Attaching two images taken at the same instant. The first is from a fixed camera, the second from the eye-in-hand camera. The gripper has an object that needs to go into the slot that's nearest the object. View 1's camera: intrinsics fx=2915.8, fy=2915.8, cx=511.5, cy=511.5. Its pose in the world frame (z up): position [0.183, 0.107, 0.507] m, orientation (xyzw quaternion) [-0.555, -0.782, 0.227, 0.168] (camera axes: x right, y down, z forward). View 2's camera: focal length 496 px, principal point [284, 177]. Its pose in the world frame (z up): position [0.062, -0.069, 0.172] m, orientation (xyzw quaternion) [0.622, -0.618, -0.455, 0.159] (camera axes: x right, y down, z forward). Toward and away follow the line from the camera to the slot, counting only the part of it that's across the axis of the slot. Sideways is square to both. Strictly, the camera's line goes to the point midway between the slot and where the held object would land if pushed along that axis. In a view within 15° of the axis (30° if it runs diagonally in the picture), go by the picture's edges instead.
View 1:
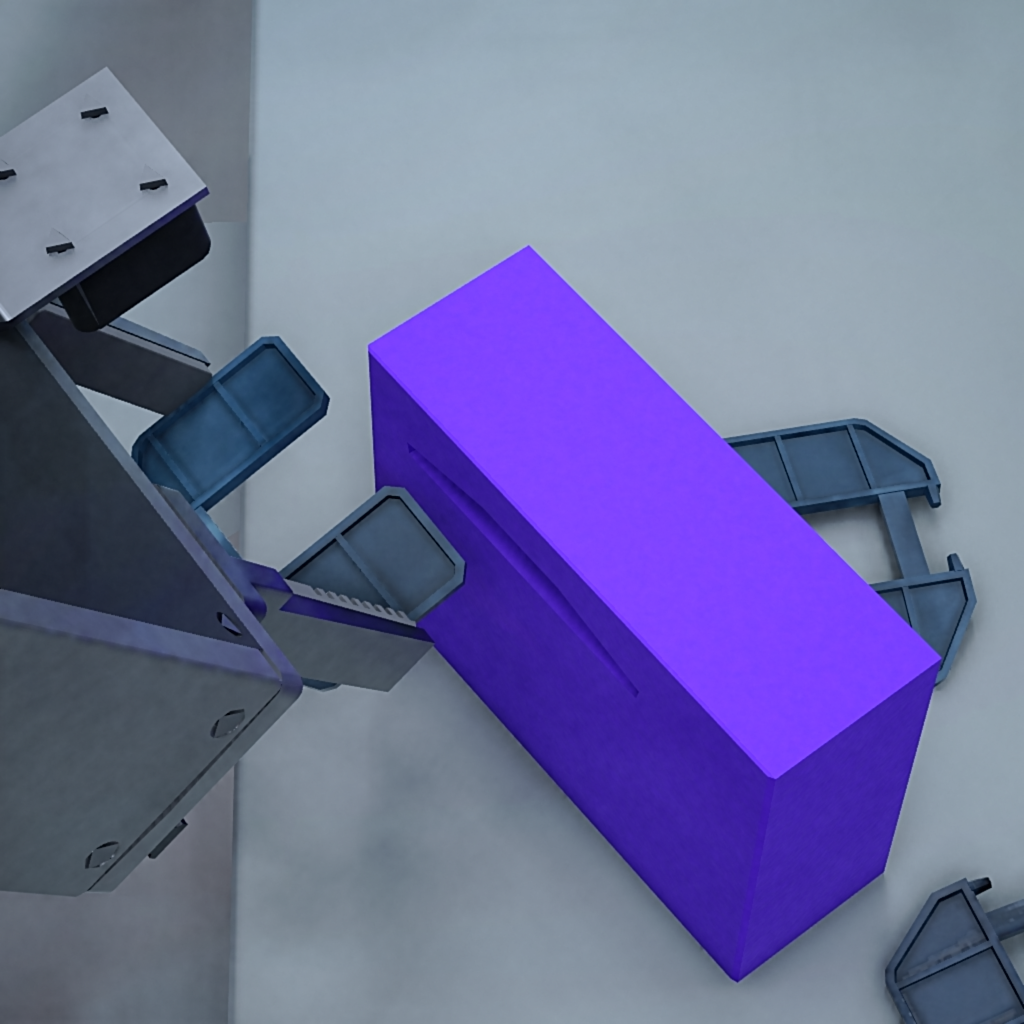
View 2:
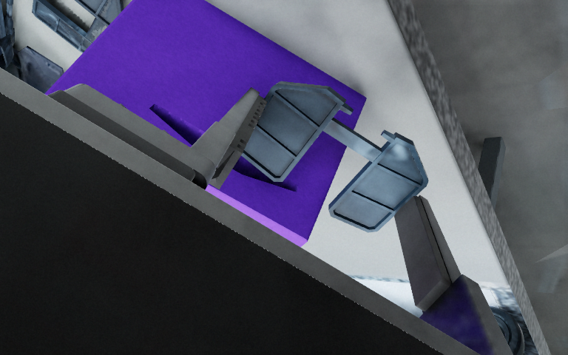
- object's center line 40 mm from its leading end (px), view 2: [365, 122]
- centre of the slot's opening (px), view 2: [223, 153]
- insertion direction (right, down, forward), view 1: [0.78, -0.52, 0.34]
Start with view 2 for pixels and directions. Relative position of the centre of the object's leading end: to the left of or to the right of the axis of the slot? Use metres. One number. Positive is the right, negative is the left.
0.035
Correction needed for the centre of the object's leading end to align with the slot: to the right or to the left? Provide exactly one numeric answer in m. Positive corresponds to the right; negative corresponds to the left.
-0.035
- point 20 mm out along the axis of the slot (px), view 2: [236, 126]
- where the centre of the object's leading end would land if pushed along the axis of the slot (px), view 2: [297, 201]
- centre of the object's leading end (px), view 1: [368, 445]
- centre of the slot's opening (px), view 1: [520, 560]
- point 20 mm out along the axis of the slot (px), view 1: [430, 620]
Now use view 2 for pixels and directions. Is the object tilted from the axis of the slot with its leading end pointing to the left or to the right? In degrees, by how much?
left, 0.5°
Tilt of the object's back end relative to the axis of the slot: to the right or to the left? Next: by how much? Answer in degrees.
right, 0.5°
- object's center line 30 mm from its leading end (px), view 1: [238, 550]
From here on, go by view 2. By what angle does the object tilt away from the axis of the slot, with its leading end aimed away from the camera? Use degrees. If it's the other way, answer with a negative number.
-18.7
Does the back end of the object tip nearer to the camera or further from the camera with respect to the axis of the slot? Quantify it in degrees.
further, 18.7°
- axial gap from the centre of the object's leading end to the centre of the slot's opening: 0.007 m
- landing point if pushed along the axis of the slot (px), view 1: [401, 424]
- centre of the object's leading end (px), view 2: [304, 194]
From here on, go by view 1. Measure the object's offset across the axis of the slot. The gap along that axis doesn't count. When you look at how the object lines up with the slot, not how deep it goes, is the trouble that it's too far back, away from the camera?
Yes
